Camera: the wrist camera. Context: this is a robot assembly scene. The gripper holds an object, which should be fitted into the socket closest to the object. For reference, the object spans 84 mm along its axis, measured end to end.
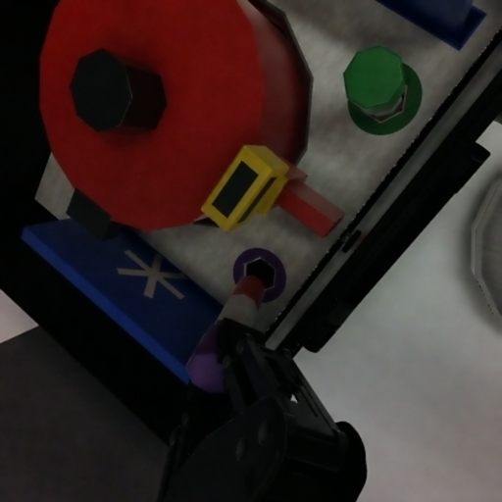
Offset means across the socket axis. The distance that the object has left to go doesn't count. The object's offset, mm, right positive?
-2.1 mm

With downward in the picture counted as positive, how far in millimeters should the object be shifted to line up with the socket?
-3.1 mm

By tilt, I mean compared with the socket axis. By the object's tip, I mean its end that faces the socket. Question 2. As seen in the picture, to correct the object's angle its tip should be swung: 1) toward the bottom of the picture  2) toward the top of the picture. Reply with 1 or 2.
1

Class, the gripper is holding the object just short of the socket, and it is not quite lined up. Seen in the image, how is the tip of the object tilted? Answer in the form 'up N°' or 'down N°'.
up 7°

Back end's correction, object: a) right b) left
b
